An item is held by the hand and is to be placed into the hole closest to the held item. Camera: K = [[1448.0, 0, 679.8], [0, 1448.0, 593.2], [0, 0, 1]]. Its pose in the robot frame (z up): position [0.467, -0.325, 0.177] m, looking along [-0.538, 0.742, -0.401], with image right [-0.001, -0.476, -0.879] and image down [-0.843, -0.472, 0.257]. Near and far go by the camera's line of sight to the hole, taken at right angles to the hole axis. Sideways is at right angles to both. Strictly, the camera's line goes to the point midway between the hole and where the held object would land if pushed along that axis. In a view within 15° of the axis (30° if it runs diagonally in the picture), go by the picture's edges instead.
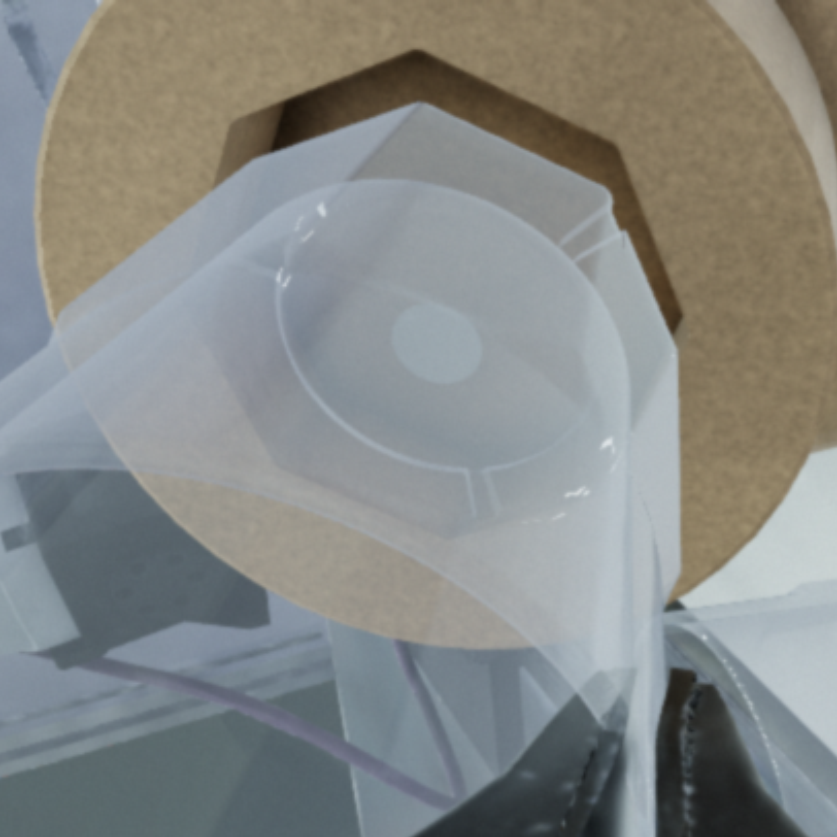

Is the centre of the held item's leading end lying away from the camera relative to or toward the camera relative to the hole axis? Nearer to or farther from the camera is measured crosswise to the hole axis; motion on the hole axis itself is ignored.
Toward

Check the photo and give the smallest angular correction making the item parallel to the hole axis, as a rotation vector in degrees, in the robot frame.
[1, 5, 7]

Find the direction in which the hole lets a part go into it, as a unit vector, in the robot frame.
[0.00, 0.83, -0.55]

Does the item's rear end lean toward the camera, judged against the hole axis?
No

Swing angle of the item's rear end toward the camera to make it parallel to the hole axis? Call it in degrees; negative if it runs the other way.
8

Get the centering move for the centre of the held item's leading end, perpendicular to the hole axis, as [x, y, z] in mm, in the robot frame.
[-1.6, 2.0, 2.9]

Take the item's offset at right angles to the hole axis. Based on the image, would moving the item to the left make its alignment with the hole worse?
No

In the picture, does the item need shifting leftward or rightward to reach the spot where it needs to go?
It needs shifting leftward.
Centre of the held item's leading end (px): (443, 330)
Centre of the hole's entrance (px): (433, 317)
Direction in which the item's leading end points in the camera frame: [0.11, -0.65, 0.75]
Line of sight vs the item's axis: 34°
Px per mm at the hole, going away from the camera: 6.1
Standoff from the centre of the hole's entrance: 8.5 mm
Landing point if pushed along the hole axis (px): (456, 308)
